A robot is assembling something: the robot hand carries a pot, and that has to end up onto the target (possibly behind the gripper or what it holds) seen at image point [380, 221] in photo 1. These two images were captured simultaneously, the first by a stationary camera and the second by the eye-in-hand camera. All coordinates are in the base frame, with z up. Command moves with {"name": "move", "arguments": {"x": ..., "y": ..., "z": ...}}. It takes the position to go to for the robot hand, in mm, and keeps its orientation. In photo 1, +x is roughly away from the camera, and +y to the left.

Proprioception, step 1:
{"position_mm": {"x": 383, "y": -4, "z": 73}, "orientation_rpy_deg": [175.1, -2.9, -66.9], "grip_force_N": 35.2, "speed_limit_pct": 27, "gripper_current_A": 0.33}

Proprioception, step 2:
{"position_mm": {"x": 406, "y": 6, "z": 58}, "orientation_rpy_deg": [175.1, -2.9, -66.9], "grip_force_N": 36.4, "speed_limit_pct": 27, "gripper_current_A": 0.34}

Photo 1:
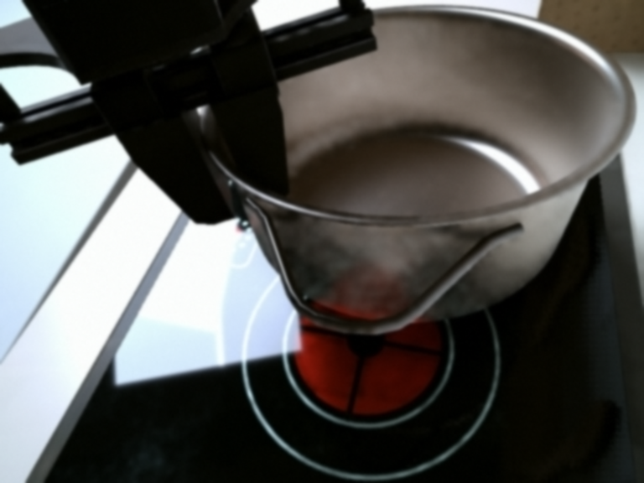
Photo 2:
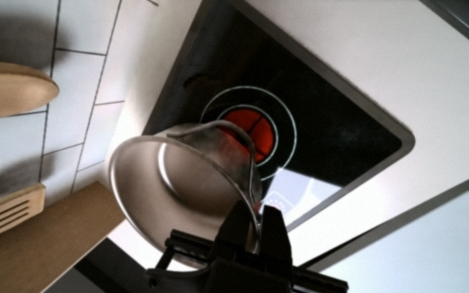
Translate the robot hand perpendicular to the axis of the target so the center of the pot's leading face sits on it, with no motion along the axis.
{"name": "move", "arguments": {"x": 418, "y": 15, "z": 58}}
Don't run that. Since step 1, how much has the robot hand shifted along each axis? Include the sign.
{"x": 23, "y": 10, "z": -15}
